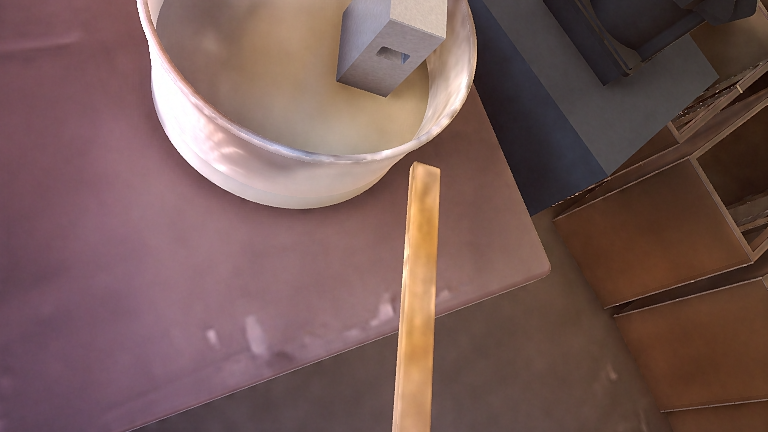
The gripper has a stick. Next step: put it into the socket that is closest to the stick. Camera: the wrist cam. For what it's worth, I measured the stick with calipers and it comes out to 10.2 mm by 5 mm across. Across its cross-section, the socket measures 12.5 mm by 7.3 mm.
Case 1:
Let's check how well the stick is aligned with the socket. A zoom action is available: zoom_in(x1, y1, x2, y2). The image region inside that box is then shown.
zoom_in(320, 0, 630, 310)
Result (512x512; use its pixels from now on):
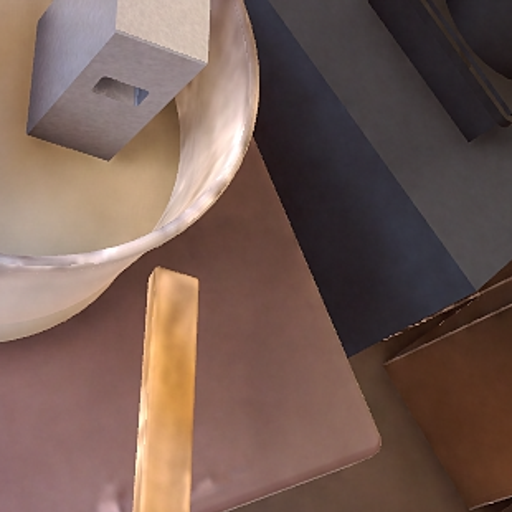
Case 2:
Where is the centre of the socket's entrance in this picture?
[120, 91]
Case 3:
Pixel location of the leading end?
[173, 277]
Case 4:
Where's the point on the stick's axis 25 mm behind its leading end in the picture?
[168, 373]
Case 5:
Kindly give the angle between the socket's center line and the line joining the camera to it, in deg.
56
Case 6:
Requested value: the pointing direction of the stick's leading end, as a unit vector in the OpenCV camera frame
[0.07, -0.81, 0.59]
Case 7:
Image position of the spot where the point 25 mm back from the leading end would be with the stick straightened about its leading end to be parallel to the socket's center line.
[168, 386]
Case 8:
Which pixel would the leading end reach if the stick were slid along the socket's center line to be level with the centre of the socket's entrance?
[183, 78]
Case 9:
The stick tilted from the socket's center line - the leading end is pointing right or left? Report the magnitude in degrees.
1 degree right
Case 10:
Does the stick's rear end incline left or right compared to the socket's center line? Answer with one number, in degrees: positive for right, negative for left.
-1
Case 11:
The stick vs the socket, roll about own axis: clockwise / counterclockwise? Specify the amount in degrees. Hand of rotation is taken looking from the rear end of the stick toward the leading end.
6 degrees counterclockwise
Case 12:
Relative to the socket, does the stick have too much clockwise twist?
No.
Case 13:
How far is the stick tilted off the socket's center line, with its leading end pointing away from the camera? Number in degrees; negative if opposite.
+13
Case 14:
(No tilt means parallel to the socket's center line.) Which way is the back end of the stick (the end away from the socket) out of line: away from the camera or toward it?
Toward it
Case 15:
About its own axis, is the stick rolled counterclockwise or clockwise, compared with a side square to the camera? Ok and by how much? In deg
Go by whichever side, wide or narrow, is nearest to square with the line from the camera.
22 degrees clockwise
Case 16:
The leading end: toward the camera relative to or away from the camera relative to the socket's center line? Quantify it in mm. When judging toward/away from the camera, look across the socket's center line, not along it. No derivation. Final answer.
6.5 mm toward
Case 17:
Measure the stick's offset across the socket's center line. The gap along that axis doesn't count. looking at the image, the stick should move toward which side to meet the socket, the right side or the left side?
the left side
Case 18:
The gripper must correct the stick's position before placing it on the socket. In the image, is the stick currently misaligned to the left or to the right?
To the right
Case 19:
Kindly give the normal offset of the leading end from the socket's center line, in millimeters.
15.7
